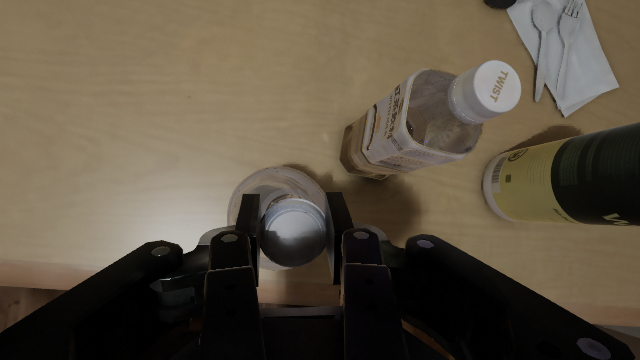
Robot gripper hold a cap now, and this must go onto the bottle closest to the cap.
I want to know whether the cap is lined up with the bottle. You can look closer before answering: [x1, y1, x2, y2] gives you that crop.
[240, 170, 360, 290]
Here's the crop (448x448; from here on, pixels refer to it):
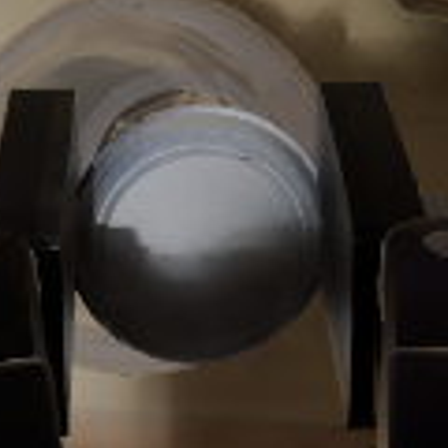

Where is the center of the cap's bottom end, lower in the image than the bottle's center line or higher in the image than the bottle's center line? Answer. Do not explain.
Lower

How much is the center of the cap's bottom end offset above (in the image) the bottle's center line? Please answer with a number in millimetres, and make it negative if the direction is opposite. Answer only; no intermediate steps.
-4.7
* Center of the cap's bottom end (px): [200, 228]
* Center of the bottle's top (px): [186, 182]

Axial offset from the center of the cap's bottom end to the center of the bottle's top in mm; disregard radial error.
Unclear when looking along the axis: probably 23 to 43 mm. A look from the side would help.
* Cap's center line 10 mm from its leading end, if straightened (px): [213, 233]
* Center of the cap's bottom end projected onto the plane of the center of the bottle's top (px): [168, 217]
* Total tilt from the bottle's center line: 8°
